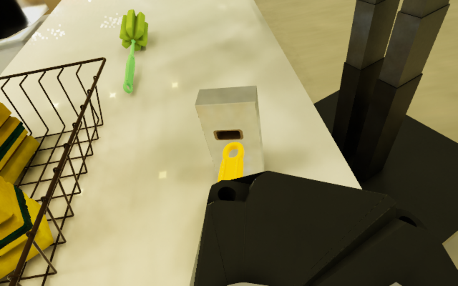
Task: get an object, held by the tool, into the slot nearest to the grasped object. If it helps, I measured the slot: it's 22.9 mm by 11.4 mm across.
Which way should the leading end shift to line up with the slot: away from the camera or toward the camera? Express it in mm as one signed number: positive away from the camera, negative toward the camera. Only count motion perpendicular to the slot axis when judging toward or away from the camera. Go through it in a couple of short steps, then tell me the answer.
Leading end at [234, 144], slot at [228, 135]
Gap along the axis ≈ 22.4 mm
Pushed straight in, it lands at [236, 126]
Its miss has a component of 10.0 px toward the camera
Scale that way ≈ 0.74 px/mm
Offset = 10.0 / 0.74 = 13.5 mm
=> 13.5
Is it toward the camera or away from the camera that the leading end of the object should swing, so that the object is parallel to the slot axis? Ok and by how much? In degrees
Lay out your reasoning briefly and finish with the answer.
Leading end at [234, 144]
30 mm back along its center line: [231, 169]
If it were straight, that would be at [231, 172]
The difference has a component of 2.5 px toward the camera
At about 0.75 px/mm, that's 2.5 / 0.75 = 3.3 mm
Its rear end leans asin(3.3 / 30) = 6° that way, so its leading end points away from the camera
=> 6 degrees toward
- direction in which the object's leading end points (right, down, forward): [0.10, -0.66, 0.75]
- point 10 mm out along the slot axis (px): [227, 142]
